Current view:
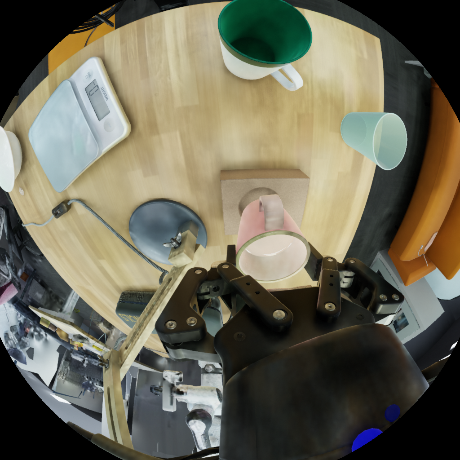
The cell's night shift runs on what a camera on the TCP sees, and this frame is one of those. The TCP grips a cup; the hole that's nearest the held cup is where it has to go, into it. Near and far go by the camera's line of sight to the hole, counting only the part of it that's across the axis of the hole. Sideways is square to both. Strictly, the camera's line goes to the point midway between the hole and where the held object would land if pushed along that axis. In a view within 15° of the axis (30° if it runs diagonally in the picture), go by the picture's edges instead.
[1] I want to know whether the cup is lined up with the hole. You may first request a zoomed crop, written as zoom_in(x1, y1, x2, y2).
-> zoom_in(150, 130, 310, 290)
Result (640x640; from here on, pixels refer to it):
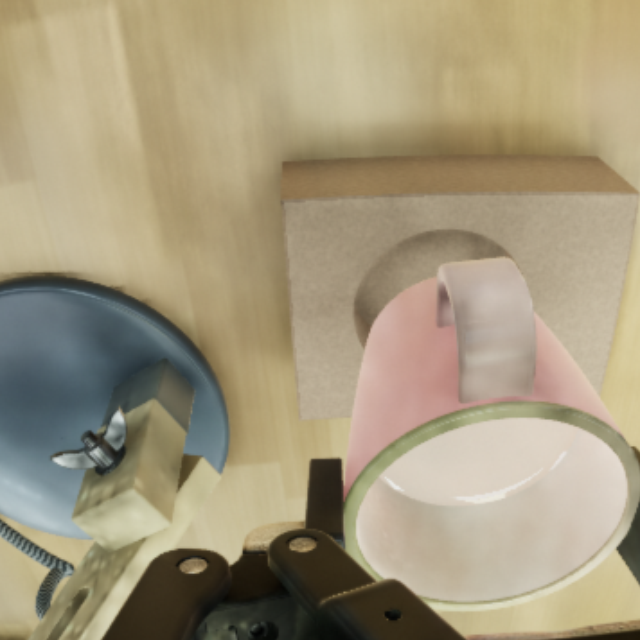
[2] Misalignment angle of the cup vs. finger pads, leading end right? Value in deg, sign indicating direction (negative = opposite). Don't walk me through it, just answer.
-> 0
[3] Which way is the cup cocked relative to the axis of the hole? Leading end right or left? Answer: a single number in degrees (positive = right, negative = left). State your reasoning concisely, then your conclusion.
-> Leading end at (452, 348)
50 mm back along its center line: (483, 472)
If it were straight, that would be at (493, 468)
The difference has a component of 10.9 px left
At about 4.35 px/mm, that's 10.9 / 4.35 = 2.5 mm
Its tail end leans asin(2.5 / 50) = 3° that way, so its leading end points right
So: 3
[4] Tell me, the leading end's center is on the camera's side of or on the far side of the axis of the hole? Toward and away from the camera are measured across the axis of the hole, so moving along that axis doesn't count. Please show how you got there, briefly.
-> Leading end at (452, 348), hole at (441, 310)
Gap along the axis ≈ 40.1 mm
Pushed straight in, it lands at (428, 282)
Its miss has a component of 31.1 px towards the camera
Scale that way ≈ 2.54 px/mm
Offset = 31.1 / 2.54 = 12.2 mm
So: camera's side
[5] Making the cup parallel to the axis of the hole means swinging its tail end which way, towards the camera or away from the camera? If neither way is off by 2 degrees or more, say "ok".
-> ok
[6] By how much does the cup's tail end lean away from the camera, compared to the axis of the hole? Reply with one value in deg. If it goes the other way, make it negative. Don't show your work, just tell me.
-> 0
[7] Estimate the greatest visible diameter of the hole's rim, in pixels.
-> 176 px
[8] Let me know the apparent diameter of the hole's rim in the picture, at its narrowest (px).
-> 149 px
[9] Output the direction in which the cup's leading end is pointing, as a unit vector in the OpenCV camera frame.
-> [0.01, -0.63, 0.78]
